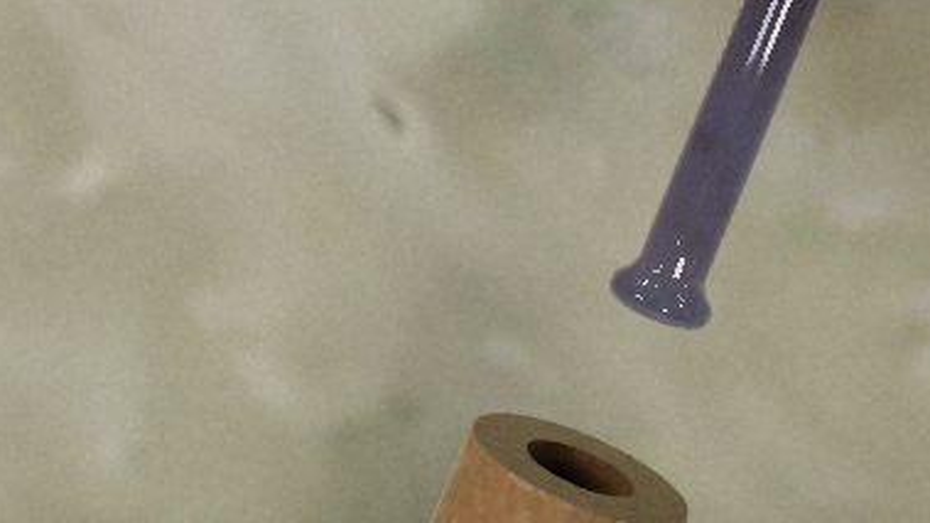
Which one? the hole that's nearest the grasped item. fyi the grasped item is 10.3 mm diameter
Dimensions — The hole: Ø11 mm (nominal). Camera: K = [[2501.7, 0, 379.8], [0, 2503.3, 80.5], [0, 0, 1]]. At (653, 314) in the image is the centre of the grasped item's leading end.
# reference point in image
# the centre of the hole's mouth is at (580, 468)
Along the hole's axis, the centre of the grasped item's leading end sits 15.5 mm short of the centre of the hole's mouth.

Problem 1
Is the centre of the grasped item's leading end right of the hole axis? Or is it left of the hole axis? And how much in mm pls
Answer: 0.8 mm right
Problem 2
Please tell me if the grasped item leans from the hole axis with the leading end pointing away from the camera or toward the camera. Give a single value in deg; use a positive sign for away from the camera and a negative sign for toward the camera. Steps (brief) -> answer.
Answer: If it were straight, the grasped item would be seen about 76° from end-on
It's seen about 77° from end-on
Its tail end leans 77 - 76 = 1° away from the camera, so its leading end points toward the camera
Answer: -1
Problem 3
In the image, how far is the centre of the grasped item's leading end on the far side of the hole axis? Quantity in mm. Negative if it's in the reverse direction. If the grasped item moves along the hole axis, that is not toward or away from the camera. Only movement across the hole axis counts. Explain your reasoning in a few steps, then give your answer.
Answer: Leading end at (653, 314), hole at (580, 468)
Gap along the axis ≈ 15.5 mm
Pushed straight in, it lands at (593, 458)
Its miss has a component of 14.0 px away from the camera
Scale that way ≈ 3.14 px/mm
Offset = 14.0 / 3.14 = 4.5 mm
Answer: 4.5
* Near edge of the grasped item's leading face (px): (649, 325)
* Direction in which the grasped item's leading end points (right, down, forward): [-0.35, 0.92, 0.17]
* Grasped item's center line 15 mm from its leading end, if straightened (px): (713, 171)
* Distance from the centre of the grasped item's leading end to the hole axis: 4.5 mm
